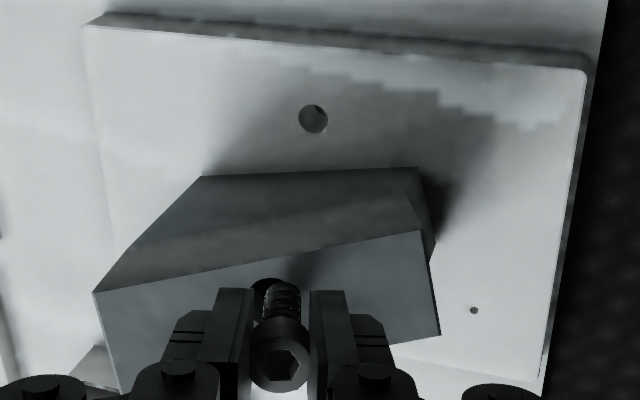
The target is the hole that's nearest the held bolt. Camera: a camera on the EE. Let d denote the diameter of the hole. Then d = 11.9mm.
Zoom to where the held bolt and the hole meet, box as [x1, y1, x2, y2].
[220, 220, 370, 370]
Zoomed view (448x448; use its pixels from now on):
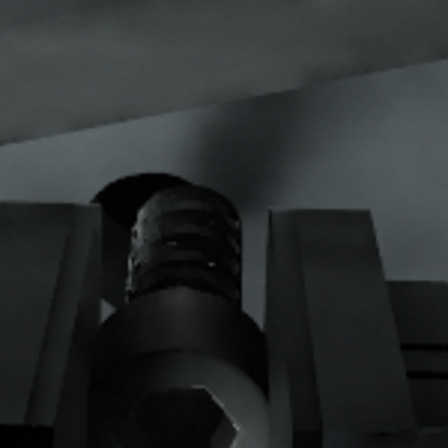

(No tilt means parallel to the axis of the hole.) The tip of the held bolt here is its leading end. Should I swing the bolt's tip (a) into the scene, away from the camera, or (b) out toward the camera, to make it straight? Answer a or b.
a

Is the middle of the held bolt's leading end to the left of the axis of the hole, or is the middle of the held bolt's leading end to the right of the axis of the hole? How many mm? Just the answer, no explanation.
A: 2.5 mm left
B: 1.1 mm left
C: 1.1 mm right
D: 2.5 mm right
D

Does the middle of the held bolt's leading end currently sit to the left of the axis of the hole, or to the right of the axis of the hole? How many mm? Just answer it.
right, 2.5 mm

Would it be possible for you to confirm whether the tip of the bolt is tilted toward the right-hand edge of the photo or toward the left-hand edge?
It is tilted toward the left-hand edge.

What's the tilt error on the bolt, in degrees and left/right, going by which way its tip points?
2° left
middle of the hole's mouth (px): [152, 245]
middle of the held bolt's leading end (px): [187, 230]
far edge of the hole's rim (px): [142, 317]
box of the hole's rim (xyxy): [75, 172, 228, 317]
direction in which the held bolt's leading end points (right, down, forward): [-0.02, -0.35, 0.94]
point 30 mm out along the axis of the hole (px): [127, 410]
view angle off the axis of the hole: 21°
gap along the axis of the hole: 3.4 mm
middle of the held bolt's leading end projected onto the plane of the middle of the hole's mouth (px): [189, 215]
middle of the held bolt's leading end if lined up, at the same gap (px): [150, 261]
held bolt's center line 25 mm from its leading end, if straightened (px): [172, 365]
